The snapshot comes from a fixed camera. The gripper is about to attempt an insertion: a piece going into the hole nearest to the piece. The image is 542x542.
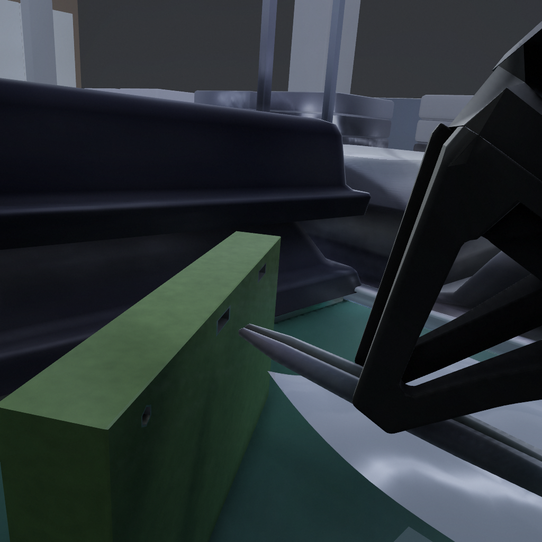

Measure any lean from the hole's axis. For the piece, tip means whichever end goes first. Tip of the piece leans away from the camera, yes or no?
No
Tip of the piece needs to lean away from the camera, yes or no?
Yes
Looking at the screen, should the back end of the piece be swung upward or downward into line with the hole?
upward
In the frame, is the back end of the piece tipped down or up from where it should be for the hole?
down
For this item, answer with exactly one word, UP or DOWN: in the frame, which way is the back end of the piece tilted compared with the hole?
DOWN
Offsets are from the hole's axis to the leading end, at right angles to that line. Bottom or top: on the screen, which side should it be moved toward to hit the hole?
top
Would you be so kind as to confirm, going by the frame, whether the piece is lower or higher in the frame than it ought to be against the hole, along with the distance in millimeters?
Lower, 1.6 mm
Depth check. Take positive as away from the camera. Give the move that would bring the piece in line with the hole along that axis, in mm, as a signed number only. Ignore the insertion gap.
+3.5
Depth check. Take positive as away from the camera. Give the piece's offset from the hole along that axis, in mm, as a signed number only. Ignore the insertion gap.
-3.5
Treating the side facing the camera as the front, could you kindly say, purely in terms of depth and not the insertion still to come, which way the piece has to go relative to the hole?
Toward the back
